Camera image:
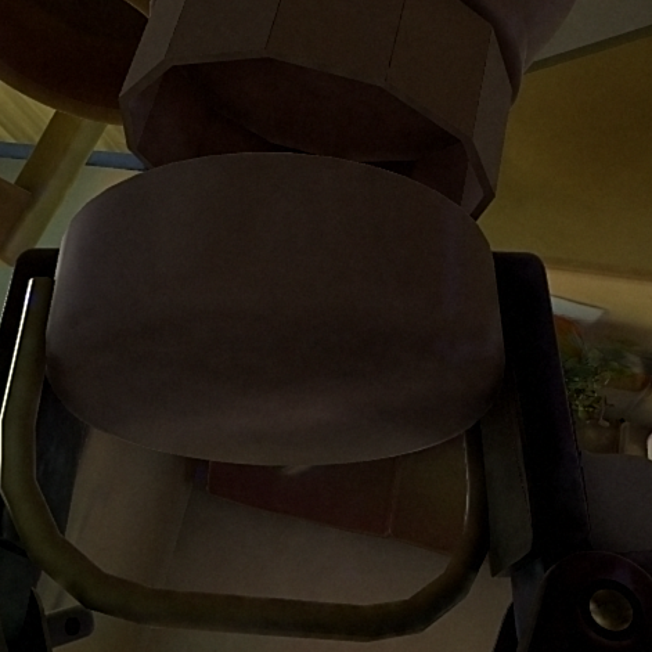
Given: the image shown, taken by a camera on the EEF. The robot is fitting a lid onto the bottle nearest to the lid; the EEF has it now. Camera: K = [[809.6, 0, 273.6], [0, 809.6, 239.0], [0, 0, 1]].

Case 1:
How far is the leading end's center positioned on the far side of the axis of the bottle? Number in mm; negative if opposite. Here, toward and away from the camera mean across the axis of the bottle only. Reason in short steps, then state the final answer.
Leading end at [275, 276], bottle at [300, 171]
Gap along the axis ≈ 13.7 mm
Pushed straight on, it lands at [298, 192]
Its miss has a component of 21.3 px further from the camera
Scale that way ≈ 3.18 px/mm
Offset = 21.3 / 3.18 = 6.7 mm
Final answer: 6.7

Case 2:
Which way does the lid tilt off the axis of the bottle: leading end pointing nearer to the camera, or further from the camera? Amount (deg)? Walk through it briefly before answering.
If it were straight, the lid would be seen about 70° from end-on
It's seen about 62° from end-on
Its tail end leans 70 - 62 = 8° nearer to the camera, so its leading end points further from the camera
Final answer: 8 degrees further

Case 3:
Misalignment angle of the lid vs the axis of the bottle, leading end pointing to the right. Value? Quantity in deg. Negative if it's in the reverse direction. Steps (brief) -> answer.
Leading end at [275, 276]
30 mm back along its center line: [268, 492]
If it were straight, that would be at [218, 490]
The difference has a component of 48.2 px to the right
At about 8.02 px/mm, that's 48.2 / 8.02 = 6.0 mm
Its tail end leans asin(6.0 / 30) = 12° that way, so its leading end points to the left
Final answer: -12
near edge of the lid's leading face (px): [302, 149]
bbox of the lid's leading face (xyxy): [62, 149, 492, 357]
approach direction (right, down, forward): [0.24, -0.89, 0.39]
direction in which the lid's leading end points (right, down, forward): [0.03, -0.86, 0.51]
